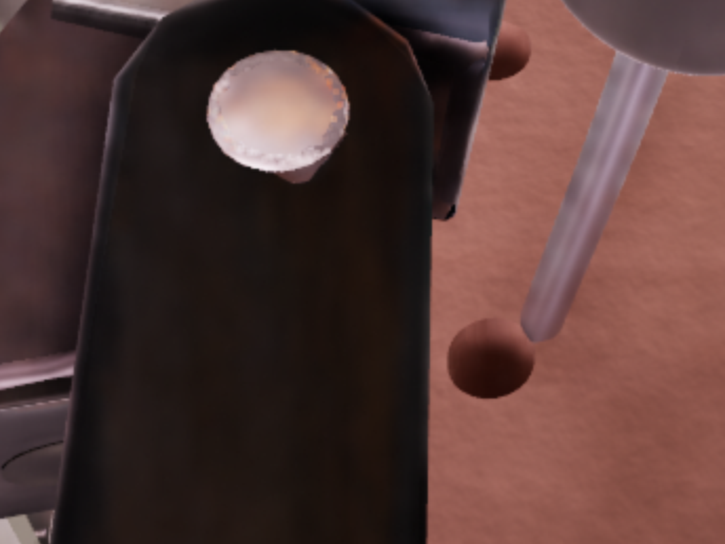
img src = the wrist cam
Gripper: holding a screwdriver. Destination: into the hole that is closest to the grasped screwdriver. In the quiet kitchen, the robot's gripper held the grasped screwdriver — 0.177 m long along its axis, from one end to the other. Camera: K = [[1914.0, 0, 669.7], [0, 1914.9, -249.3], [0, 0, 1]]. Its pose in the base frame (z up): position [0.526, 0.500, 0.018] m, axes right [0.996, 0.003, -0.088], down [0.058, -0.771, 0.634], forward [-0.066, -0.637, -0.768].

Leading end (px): (534, 335)
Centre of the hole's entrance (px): (491, 357)
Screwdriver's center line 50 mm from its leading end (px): (627, 97)
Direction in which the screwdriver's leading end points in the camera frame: [-0.20, 0.62, 0.76]
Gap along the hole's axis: 8.9 mm
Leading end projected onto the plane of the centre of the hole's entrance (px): (538, 385)
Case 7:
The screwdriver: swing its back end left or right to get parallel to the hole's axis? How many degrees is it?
Left, 10°
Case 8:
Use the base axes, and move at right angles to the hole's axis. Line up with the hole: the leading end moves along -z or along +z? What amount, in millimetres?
-z, 2.8 mm
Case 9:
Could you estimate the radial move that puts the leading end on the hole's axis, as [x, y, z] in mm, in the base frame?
[-5.4, 0.0, -2.8]
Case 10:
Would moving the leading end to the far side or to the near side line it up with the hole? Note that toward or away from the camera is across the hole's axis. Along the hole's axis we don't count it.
Far side
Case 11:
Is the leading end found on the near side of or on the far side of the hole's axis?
Near side
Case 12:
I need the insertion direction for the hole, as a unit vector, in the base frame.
[0.00, -1.00, 0.00]
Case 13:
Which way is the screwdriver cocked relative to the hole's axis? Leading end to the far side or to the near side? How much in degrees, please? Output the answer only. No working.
Far side, 13°
